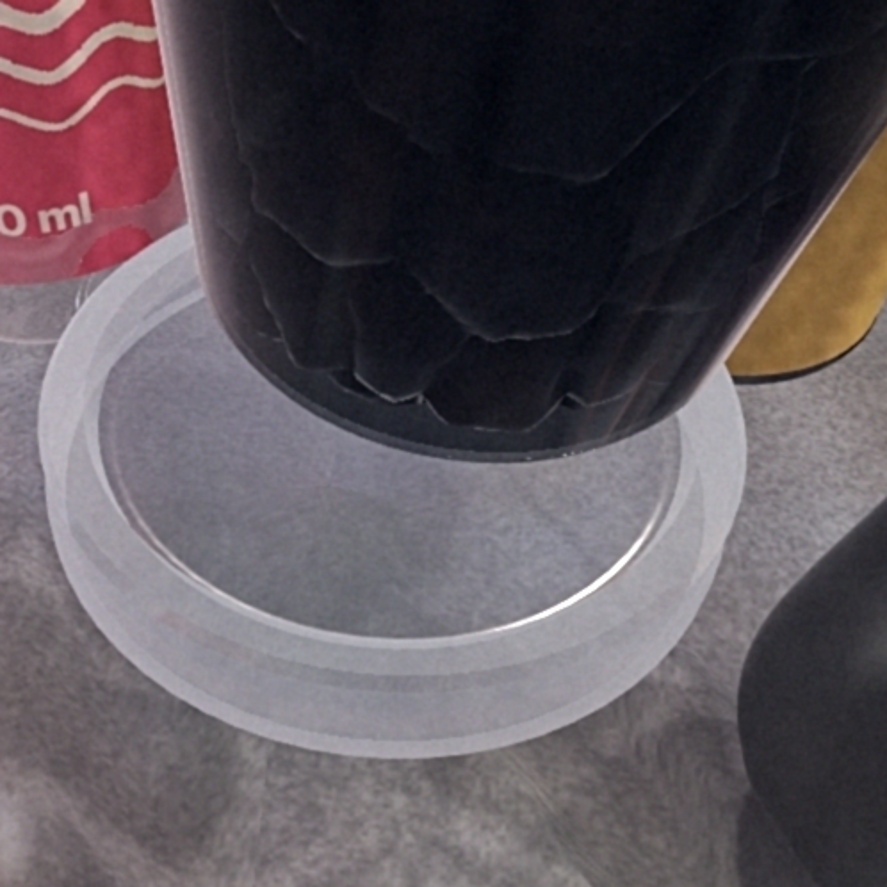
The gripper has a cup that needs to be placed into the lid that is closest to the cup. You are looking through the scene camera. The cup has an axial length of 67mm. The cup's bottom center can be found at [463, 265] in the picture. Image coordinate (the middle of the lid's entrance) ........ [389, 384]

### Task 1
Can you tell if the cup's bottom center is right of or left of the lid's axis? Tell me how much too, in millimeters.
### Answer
5.7 mm right
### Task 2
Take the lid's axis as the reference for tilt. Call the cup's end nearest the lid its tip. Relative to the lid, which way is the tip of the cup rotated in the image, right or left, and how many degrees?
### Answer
Left, 3 degrees
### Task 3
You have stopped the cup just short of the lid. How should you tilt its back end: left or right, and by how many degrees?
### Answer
Left, 3°
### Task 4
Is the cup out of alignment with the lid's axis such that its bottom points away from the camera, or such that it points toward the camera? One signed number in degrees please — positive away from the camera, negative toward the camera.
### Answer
2
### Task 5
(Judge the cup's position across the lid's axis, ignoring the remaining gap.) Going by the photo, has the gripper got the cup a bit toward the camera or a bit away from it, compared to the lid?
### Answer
A bit away from the camera, 7.8 mm.
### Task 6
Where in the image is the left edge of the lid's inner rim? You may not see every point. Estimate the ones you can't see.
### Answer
[93, 352]
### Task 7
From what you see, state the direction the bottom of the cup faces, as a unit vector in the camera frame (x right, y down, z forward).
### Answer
[-0.04, 0.56, 0.83]
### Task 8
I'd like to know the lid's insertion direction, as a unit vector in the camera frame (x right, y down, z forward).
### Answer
[0.00, 0.60, 0.80]
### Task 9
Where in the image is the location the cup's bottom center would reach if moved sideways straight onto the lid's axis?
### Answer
[396, 312]
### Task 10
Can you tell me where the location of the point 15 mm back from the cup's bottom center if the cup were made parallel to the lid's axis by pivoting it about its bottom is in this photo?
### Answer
[485, 120]
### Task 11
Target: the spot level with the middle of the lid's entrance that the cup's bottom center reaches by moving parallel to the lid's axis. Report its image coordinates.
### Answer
[452, 338]
